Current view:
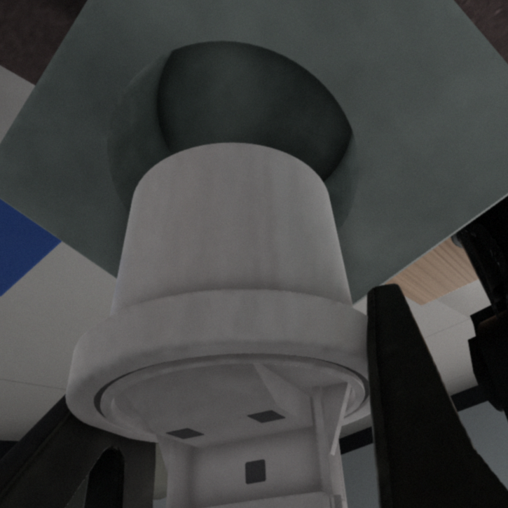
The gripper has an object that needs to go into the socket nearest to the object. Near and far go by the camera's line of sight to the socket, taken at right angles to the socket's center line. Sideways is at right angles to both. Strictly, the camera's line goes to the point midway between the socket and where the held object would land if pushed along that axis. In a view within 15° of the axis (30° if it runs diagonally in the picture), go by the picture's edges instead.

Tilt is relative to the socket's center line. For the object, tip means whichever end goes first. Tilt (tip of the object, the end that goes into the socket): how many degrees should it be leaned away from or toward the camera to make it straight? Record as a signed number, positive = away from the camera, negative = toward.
17°
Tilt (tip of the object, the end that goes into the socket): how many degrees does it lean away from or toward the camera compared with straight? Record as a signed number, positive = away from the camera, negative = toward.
-17°
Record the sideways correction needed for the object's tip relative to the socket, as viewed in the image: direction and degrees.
Right, 16°
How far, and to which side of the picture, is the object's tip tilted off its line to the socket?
16° to the left
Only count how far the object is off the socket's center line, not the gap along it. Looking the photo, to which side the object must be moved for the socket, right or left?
Left
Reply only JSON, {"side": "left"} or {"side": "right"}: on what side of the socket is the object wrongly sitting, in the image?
{"side": "right"}
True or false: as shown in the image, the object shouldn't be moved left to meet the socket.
False
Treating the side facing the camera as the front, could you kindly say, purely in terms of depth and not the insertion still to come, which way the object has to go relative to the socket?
Toward the front
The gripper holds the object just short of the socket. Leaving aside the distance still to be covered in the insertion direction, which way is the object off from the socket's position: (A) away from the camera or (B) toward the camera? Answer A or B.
A
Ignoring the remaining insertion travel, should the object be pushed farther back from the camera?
No.
